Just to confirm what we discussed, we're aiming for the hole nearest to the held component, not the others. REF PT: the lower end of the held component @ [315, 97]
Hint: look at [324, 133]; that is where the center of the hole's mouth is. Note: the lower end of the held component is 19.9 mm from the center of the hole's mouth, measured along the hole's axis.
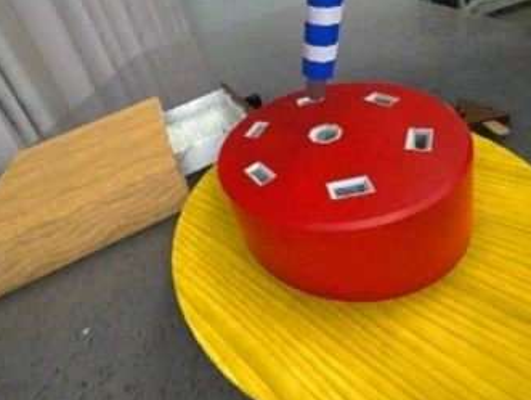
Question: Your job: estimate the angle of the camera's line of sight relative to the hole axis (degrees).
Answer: 57°
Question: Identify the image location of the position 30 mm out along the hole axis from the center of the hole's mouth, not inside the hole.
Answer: [311, 73]
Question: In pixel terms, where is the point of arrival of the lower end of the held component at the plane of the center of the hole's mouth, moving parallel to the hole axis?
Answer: [323, 136]
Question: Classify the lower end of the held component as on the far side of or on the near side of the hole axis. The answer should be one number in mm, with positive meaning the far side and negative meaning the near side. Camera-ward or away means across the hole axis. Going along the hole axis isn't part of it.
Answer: -2.6
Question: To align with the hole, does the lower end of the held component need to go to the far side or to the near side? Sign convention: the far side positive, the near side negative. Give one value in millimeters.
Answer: 2.6
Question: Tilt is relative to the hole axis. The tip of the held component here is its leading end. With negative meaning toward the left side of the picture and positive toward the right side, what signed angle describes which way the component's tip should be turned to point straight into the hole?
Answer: +15°
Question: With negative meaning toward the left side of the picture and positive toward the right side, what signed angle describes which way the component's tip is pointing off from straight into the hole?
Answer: -15°
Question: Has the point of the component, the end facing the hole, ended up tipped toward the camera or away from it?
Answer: Away from it
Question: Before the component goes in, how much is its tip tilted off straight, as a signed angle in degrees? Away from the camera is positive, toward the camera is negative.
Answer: +5°
